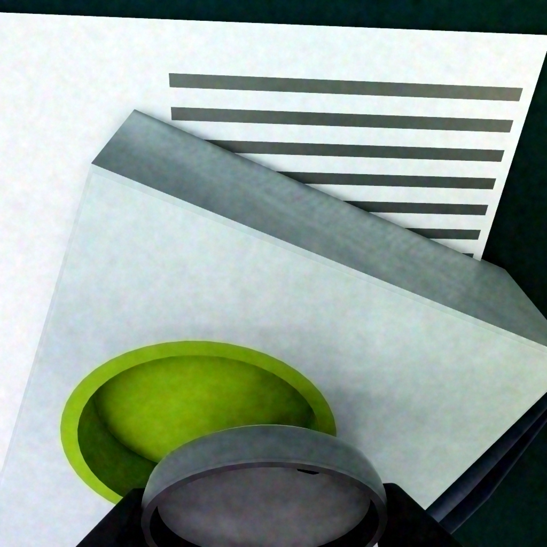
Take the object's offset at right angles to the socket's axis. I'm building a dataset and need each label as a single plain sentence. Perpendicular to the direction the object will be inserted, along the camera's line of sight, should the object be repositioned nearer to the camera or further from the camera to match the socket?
It should be repositioned further from the camera.
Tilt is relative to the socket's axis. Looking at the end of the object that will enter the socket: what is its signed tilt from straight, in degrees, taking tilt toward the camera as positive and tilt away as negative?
6°
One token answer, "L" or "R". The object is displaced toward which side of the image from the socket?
R
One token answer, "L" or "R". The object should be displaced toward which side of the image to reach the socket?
L
